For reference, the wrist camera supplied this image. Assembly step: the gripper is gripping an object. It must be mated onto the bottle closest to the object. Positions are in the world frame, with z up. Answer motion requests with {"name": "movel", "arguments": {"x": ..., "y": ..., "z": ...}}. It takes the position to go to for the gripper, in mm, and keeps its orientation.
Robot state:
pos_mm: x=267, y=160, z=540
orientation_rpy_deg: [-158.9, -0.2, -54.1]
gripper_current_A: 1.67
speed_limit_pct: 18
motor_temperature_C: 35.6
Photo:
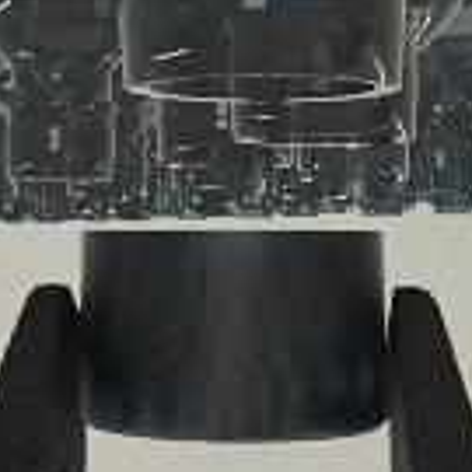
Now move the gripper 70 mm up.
{"name": "movel", "arguments": {"x": 267, "y": 160, "z": 610}}
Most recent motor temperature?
35.6 C
